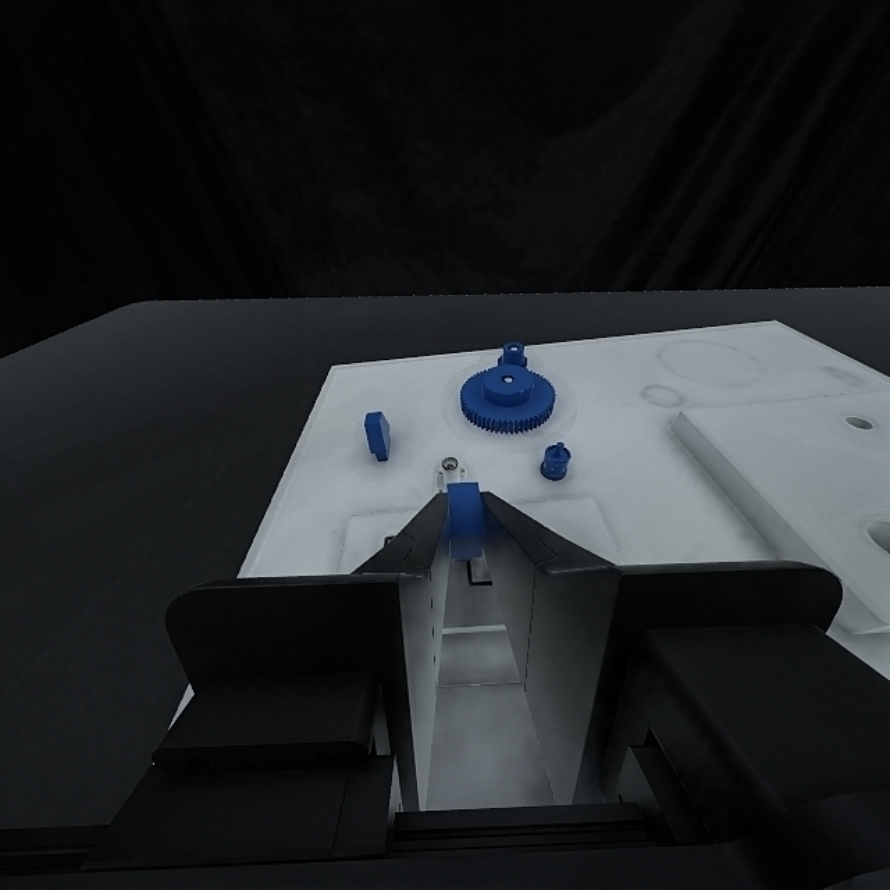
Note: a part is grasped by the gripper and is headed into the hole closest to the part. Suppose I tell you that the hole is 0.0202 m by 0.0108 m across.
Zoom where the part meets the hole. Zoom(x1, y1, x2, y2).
zoom(410, 490, 550, 630)
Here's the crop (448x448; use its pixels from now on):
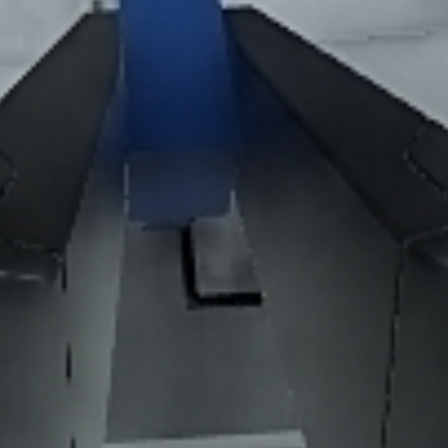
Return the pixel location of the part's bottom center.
x=167, y=164
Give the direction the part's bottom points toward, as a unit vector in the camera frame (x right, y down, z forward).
[0.01, 0.68, 0.73]
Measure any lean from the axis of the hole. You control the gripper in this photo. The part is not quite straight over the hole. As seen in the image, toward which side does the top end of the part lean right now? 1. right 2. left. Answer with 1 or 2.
1
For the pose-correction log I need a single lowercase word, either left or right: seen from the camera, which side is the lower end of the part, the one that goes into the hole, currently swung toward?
left
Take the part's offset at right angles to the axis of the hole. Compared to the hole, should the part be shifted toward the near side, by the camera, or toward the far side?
Toward the near side, 4.2 mm.
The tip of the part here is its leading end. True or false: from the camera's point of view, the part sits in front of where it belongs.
False
